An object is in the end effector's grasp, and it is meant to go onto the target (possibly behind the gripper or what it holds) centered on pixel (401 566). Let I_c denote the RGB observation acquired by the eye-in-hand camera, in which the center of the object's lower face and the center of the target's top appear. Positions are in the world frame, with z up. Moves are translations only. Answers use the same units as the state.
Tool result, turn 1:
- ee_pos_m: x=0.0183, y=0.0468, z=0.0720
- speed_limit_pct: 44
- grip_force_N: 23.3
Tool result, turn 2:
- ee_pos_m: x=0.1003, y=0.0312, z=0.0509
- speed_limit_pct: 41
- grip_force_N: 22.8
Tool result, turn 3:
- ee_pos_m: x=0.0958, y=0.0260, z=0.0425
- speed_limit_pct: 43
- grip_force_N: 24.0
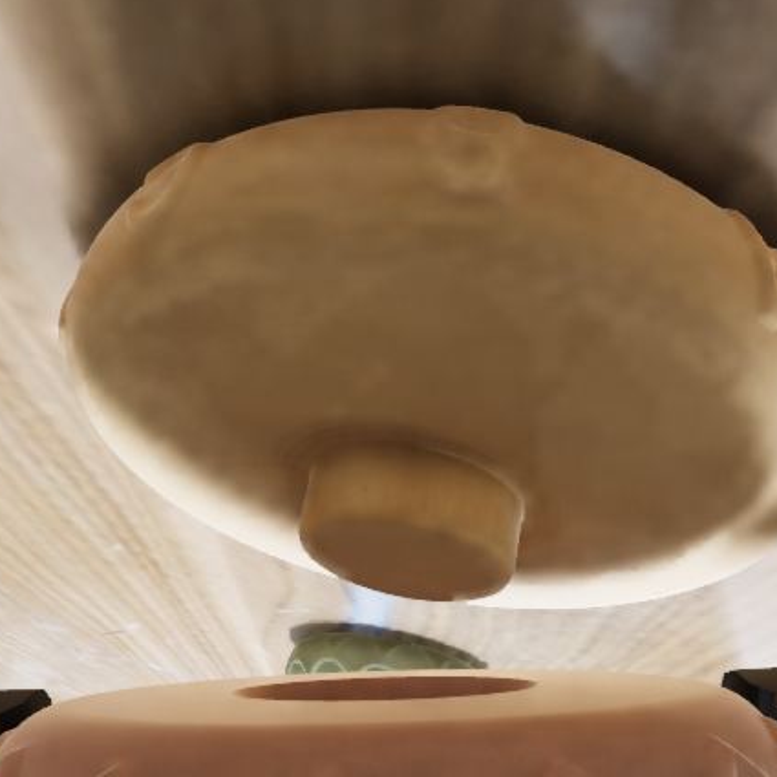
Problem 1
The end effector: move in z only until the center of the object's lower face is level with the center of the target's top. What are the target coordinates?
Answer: x=0.0958, y=0.0260, z=0.0295
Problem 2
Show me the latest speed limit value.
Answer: 43%
